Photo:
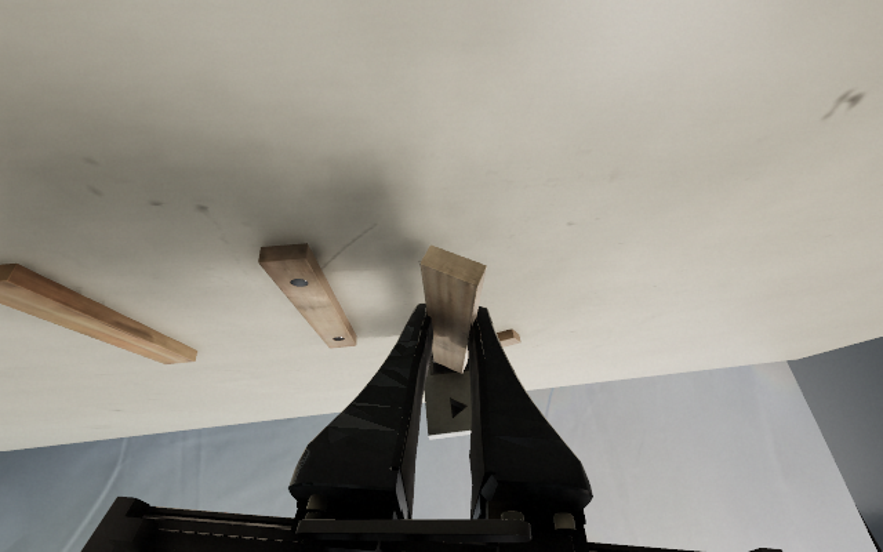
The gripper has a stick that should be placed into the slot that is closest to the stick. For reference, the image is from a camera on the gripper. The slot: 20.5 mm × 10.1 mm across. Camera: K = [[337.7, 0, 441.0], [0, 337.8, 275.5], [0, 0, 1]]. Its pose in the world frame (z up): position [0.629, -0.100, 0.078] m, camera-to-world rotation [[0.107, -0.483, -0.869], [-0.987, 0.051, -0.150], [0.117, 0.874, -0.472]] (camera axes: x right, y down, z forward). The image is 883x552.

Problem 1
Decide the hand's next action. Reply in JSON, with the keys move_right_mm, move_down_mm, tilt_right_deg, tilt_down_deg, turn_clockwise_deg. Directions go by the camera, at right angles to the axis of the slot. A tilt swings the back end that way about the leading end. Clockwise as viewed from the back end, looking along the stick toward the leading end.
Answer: {"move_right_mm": 0.4, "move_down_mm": -0.1, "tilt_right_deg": 1, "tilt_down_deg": 0, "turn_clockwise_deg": -31}
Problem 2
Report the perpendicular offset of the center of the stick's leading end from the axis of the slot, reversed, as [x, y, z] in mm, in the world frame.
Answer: [0.0, -0.4, 0.0]
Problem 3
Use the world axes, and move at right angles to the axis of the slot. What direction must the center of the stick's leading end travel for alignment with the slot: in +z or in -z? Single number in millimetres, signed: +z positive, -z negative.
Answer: 0.0
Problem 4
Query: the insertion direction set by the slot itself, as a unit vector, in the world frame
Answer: [-0.99, -0.10, 0.00]
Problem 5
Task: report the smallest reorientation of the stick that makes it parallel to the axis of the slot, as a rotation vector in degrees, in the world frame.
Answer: [0, 0, -1]
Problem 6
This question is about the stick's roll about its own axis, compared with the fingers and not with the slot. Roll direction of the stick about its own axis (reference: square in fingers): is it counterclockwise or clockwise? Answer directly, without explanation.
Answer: clockwise
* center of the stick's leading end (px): (450, 361)
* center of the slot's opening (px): (450, 361)
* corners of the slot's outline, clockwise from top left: (431, 355), (467, 351), (470, 368), (433, 373)
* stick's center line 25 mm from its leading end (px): (450, 349)
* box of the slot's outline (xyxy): [431, 351, 470, 373]
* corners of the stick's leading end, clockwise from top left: (438, 349), (467, 362), (462, 374), (433, 361)
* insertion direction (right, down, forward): [0.00, 0.48, 0.88]
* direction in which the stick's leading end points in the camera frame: [0.01, 0.47, 0.88]
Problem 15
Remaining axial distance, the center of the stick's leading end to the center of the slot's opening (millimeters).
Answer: Hard to tell from nearly end-on: roughly 0 to 9 mm. A look from the side would help.
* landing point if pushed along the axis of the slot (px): (450, 362)
